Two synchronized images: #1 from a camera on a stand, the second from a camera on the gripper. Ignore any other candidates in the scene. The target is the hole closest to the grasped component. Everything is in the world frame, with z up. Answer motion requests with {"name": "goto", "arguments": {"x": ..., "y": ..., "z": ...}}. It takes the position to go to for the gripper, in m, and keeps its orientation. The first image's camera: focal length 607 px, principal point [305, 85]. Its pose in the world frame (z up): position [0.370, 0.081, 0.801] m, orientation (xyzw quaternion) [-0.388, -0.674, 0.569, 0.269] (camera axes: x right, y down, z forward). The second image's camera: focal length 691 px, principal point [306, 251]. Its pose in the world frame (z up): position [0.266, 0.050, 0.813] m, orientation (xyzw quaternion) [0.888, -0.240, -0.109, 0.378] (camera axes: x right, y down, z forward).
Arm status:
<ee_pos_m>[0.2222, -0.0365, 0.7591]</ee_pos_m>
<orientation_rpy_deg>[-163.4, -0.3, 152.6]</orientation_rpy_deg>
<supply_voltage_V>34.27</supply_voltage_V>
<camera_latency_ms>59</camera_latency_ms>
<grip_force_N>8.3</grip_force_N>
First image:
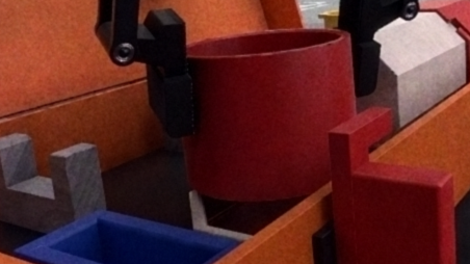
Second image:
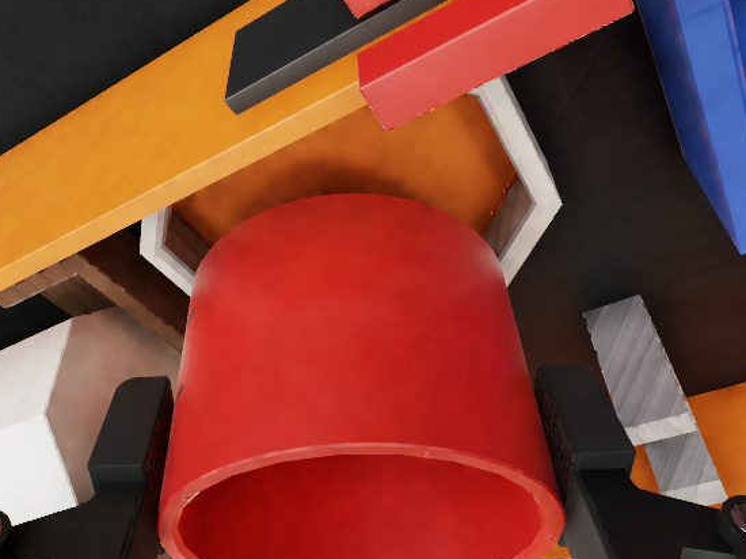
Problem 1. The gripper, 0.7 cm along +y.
{"name": "goto", "arguments": {"x": 0.2222, "y": -0.0295, "z": 0.7591}}
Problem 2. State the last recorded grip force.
8.3 N
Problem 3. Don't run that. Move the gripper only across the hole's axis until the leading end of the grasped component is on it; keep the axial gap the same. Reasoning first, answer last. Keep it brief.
Now at [0.2222, -0.0365, 0.7591]
Move by [0.0071, 0.0149, 0.0000]
x: 0.2222 + 0.0071 = 0.2293
y: -0.0365 + 0.0149 = -0.0216
z: 0.7591 + 0.0000 = 0.7591
Final answer: {"name": "goto", "arguments": {"x": 0.2293, "y": -0.0216, "z": 0.7591}}
